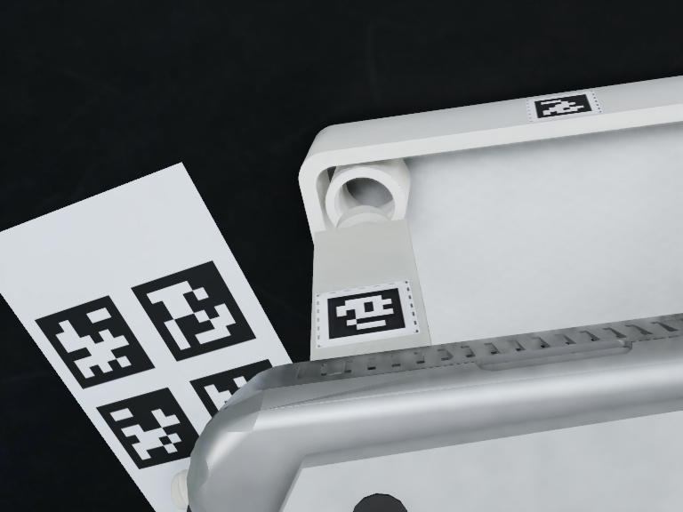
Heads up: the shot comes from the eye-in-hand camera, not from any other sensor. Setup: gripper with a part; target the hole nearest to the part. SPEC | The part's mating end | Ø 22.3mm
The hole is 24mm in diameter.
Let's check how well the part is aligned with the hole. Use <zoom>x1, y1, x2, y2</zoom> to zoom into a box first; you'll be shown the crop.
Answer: <zoom>280, 100, 540, 360</zoom>
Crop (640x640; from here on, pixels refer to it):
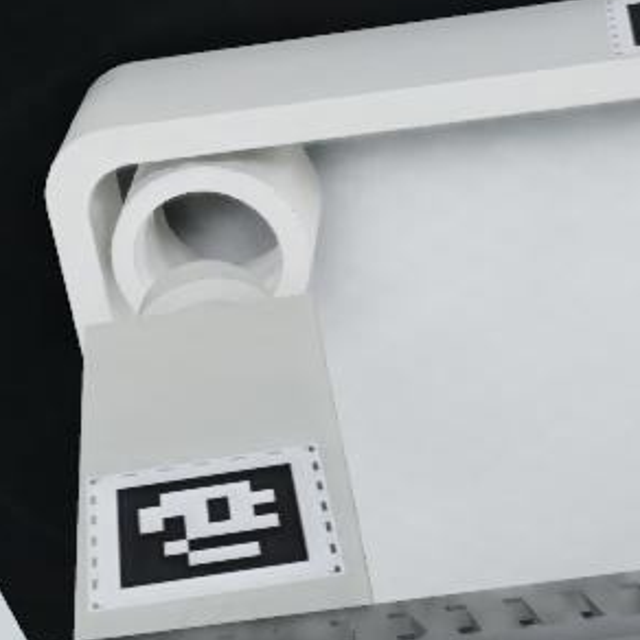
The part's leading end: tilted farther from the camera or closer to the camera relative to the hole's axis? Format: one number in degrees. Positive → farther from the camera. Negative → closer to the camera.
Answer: +3
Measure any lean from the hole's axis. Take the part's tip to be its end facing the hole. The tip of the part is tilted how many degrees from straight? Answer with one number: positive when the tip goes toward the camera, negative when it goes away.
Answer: -3°
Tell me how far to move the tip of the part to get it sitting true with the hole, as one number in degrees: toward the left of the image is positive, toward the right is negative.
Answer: -9°
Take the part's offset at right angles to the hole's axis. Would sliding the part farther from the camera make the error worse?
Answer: No
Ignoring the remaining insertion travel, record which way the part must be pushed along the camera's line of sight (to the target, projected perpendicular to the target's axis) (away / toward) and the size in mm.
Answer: Away, 9 mm
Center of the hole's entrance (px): (207, 259)
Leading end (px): (206, 320)
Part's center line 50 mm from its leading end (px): (222, 503)
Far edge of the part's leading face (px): (190, 379)
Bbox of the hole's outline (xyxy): [133, 191, 282, 324]
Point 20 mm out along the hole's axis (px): (192, 315)
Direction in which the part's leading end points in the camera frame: [-0.01, -0.48, 0.88]
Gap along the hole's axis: 36 mm
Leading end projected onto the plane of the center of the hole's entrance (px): (233, 216)
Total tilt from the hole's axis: 9 degrees
